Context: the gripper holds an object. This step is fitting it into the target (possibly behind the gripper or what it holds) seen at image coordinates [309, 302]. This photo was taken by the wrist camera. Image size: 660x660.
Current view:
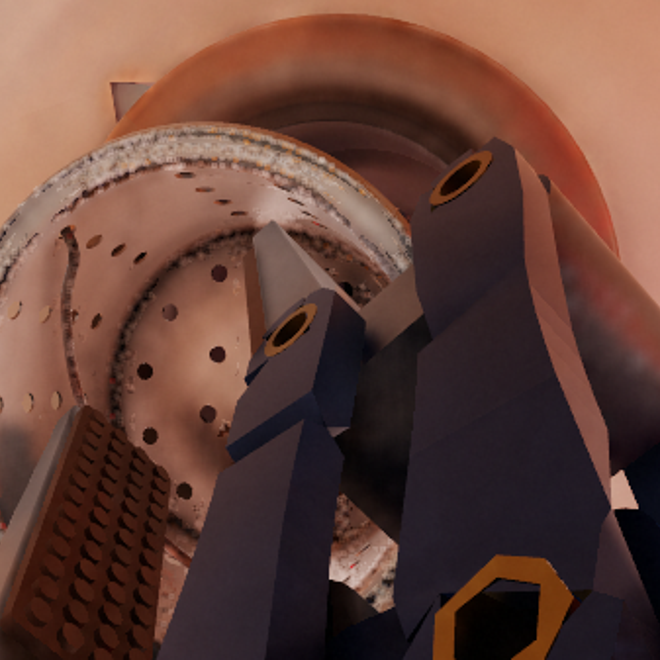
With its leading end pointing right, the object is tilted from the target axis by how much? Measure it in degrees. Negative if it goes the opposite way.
1.8

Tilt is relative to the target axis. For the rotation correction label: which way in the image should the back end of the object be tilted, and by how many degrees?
Right, 1.8°

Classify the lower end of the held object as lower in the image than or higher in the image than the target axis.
Lower

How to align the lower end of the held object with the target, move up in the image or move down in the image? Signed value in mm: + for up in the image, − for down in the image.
16.3

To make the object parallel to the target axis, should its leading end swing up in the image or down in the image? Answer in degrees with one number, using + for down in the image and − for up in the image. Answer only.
-6.8

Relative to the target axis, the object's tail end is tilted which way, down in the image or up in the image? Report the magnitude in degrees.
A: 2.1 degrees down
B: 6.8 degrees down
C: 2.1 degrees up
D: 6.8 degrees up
D

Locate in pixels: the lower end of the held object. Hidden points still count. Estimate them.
(263, 393)

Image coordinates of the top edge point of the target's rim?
(310, 70)

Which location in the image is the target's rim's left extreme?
(102, 298)

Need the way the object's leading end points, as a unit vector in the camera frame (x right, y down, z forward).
[0.35, 0.06, 0.94]

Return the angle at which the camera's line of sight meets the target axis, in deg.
12.2 degrees

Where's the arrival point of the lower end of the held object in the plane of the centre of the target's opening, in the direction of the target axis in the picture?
(282, 382)

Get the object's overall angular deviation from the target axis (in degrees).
7.1 degrees
